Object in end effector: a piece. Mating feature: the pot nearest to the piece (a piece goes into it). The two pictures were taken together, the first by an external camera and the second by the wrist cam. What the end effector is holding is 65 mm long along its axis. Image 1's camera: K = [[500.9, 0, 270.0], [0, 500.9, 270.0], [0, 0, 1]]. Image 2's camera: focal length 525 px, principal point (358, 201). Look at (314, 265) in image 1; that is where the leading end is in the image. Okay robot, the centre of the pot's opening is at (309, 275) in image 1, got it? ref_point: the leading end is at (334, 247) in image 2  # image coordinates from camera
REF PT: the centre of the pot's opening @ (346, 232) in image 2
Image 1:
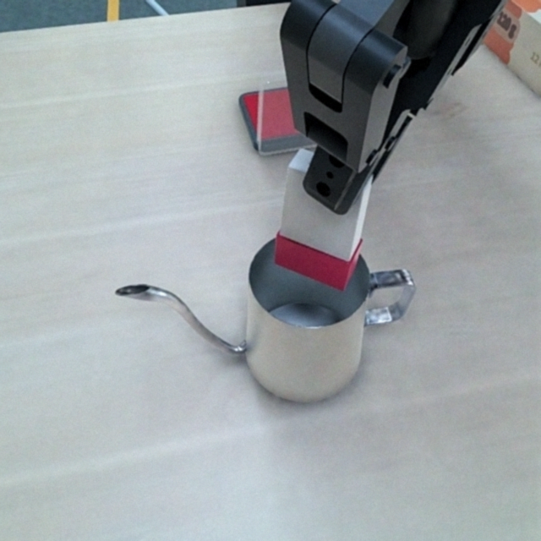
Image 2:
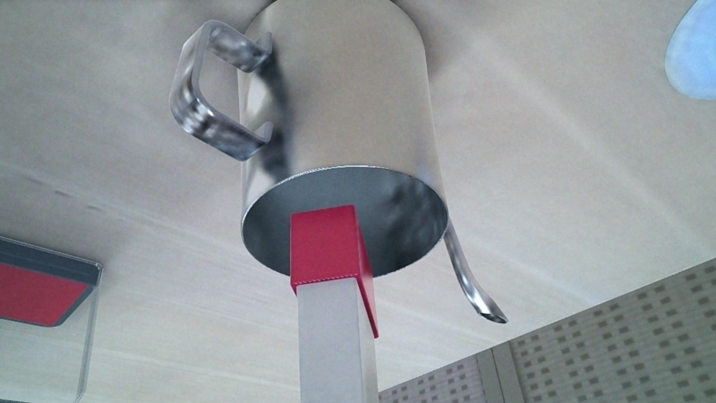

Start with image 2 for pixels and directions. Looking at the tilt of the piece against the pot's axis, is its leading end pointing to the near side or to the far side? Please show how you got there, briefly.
Leading end at (334, 247)
30 mm back along its center line: (340, 341)
If it were straight, that would be at (341, 342)
The difference has a component of 1.8 px to the near side
At about 1.45 px/mm, that's 1.8 / 1.45 = 1.2 mm
Its back end leans asin(1.2 / 30) = 2° that way, so its leading end points to the far side
Answer: far side
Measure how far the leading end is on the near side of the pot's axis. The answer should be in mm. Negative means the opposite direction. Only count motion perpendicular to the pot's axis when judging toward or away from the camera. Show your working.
Image 2: leading end at (334, 247), pot at (346, 232)
Image 1: leading end at (314, 265), pot at (309, 275)
Let g be the gap along the axis, d the offset away from image 2's camera, and s the offset to the right in image 2
s ≈ -3.7 mm
In image 2 it looks 4.1 mm out along the axis: 0.83 g + 0.55 d + 0.01 s = 4.1
In image 1 it looks 2.3 mm across the axis (right is positive): -0.89 d - 0.46 s = 2.3
Solving: g = 5.4 mm, d = -0.7 mm
Answer: 0.7
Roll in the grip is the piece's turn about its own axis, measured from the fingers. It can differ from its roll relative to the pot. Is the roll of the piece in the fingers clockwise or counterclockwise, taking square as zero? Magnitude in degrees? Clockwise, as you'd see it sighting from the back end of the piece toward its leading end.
9° counterclockwise
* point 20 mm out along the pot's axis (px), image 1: (311, 251)
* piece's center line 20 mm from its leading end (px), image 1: (319, 240)
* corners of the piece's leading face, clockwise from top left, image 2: (289, 213), (353, 203), (372, 275), (319, 282)
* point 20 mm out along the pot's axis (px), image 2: (351, 291)
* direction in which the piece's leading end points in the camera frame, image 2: [-0.07, -0.77, 0.63]
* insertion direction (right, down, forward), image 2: [-0.08, -0.80, 0.60]
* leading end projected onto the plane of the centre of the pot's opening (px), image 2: (333, 232)
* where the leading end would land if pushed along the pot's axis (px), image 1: (314, 271)
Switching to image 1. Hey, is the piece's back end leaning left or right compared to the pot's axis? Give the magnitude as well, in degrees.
2° right
